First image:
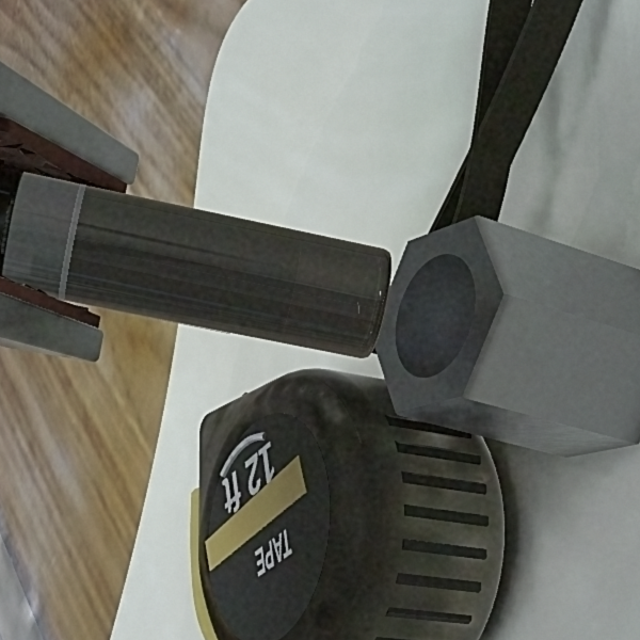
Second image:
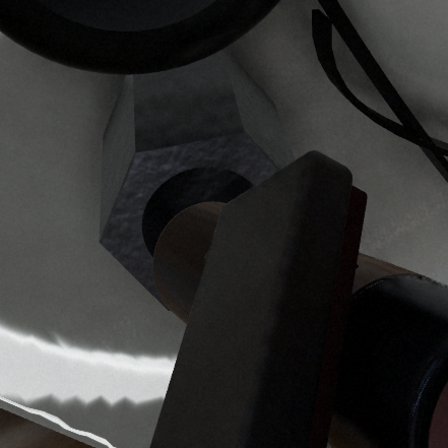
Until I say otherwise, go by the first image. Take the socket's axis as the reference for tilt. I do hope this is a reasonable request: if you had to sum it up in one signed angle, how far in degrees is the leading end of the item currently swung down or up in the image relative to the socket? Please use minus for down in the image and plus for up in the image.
+5°

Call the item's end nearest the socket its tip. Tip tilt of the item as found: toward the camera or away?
As found, the tip is tilted 26° toward the camera.

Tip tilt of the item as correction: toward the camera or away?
As correction, the tip should be tilted 26° away from the camera.

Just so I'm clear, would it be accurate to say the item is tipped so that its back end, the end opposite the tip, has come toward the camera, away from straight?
No

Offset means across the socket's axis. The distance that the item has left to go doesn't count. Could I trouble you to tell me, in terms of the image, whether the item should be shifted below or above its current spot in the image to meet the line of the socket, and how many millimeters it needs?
Above, 0.8 mm

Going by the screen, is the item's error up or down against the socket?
The error is down on the screen.
